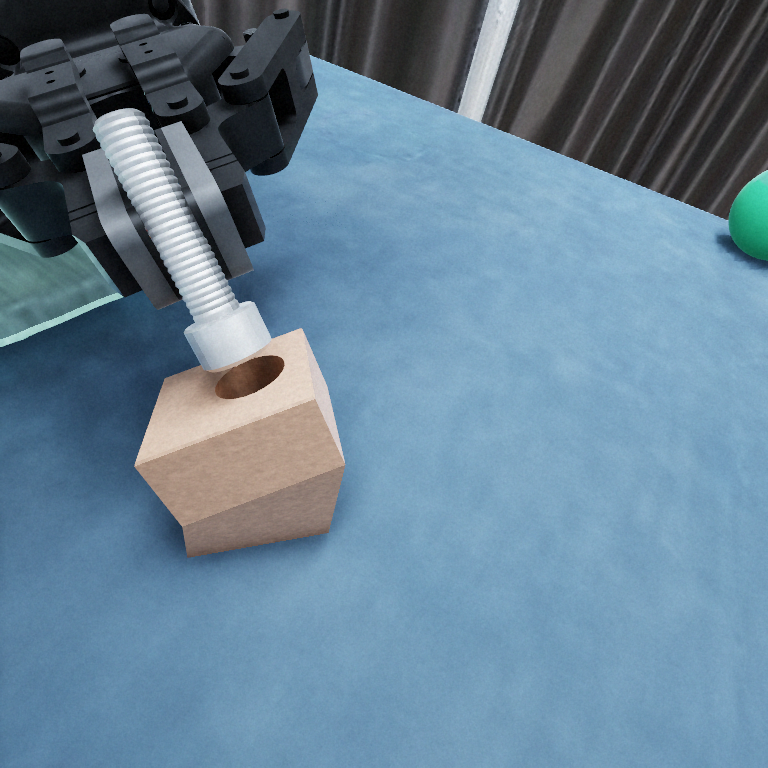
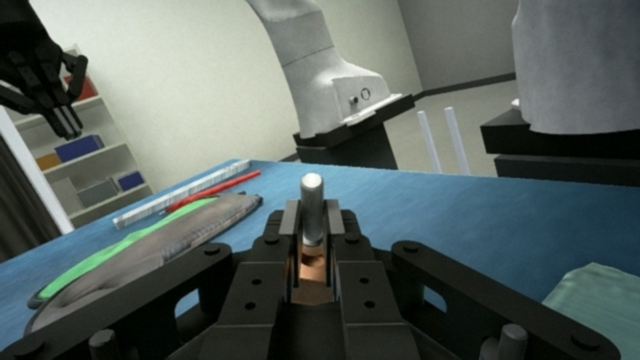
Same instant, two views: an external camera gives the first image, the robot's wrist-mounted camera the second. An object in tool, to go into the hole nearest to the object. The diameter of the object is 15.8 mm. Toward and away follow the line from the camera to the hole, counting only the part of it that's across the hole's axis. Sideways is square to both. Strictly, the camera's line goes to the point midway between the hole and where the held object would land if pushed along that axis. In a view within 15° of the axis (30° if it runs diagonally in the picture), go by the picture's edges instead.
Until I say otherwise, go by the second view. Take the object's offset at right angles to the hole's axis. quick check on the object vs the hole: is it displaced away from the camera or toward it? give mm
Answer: away from the camera, 1.9 mm
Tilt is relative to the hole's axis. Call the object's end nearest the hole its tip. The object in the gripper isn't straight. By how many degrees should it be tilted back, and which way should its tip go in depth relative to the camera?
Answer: 12°, tip toward the camera
